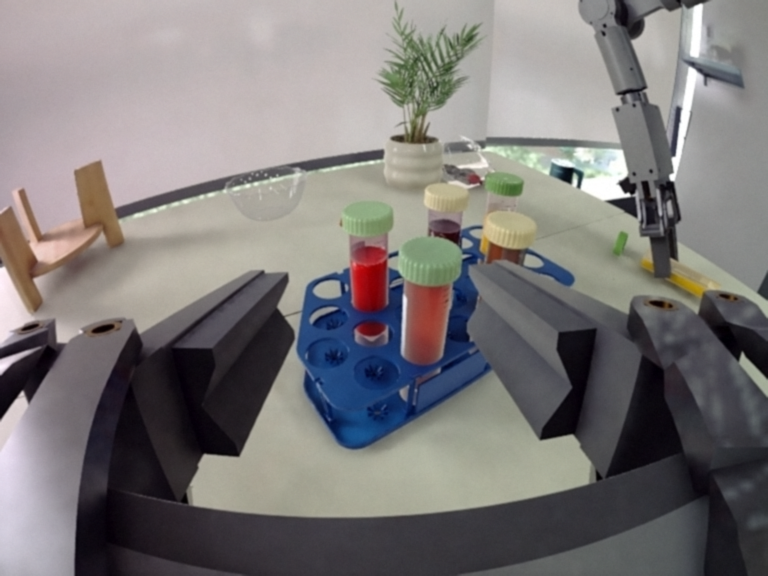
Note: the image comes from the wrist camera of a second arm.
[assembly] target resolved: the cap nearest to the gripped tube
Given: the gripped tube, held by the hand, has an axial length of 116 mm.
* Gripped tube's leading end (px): (645, 257)
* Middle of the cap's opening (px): (624, 245)
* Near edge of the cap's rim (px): (623, 245)
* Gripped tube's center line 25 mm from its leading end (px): (660, 264)
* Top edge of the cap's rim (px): (627, 235)
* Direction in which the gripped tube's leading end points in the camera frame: [-0.55, -0.43, 0.71]
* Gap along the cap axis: 35 mm
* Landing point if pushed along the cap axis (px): (623, 246)
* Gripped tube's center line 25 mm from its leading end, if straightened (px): (660, 264)
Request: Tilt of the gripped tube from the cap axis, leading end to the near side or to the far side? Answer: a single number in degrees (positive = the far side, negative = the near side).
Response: 11.9
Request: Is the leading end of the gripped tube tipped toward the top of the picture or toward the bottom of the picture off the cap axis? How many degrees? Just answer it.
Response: 0.3° down
